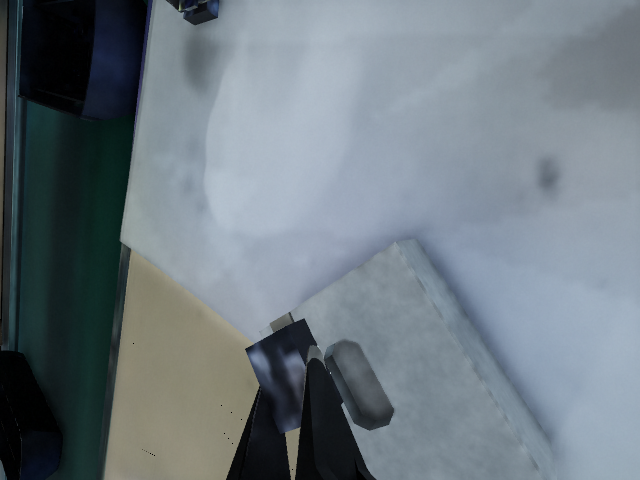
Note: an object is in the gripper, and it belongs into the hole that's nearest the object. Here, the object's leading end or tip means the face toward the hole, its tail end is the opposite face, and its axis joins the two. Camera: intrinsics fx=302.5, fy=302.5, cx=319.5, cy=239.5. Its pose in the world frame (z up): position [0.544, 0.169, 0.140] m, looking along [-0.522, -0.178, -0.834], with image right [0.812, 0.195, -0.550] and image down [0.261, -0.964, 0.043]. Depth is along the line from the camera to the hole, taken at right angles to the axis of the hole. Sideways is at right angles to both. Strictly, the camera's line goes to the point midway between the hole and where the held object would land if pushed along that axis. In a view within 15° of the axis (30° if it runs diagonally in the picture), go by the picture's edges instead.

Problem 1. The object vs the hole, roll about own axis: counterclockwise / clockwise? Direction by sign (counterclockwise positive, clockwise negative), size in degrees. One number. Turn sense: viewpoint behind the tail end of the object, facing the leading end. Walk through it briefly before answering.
Across its leading end, its midline runs from [299, 348] to [314, 381]
Matched to the hole, that would run from [299, 348] to [315, 380]
So it's rolled about 2° clockwise
So: -2

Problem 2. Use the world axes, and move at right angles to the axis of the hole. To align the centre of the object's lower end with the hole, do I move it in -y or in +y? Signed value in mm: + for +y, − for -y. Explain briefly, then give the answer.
Move down in the image ≈ 15.5 mm, along [0.85, -0.52, 0.00]
Move away from the camera ≈ 12.3 mm, along [-0.52, -0.85, 0.00]
y: 15.5 × -0.52 + 12.3 × -0.85 = -18.5 mm
So: -18.5

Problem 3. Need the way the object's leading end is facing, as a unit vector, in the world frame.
[-0.04, -0.04, -1.00]

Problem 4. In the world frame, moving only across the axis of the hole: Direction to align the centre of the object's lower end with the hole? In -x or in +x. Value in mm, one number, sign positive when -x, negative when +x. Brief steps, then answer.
Move down in the image ≈ 15.5 mm, along [0.85, -0.52, 0.00]
Move away from the camera ≈ 12.3 mm, along [-0.52, -0.85, 0.00]
x: 15.5 × 0.85 + 12.3 × -0.52 = 6.8 mm
So: -6.8

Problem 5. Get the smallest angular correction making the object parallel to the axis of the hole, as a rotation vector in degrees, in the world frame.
[2, -2, 0]

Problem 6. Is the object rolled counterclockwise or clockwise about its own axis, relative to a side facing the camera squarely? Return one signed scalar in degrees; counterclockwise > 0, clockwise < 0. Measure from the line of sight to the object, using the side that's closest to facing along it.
-7

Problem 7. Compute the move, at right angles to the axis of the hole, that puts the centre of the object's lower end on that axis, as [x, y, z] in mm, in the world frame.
[6.8, -18.6, 0.0]

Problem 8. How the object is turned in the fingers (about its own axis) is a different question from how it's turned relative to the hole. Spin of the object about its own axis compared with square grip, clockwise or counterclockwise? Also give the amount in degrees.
Clockwise, 1°

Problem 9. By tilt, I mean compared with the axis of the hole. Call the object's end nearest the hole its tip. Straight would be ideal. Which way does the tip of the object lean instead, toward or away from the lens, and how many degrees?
Away from the lens, 3°

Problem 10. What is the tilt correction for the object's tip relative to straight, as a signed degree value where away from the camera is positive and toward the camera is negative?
-3°
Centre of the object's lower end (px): [307, 364]
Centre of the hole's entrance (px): [356, 383]
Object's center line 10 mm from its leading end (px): [288, 377]
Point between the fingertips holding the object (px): [292, 358]
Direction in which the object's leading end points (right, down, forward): [0.51, -0.02, 0.86]
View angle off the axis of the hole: 38°
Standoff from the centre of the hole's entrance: 30.8 mm
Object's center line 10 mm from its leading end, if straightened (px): [287, 377]
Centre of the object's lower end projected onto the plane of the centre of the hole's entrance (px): [351, 335]
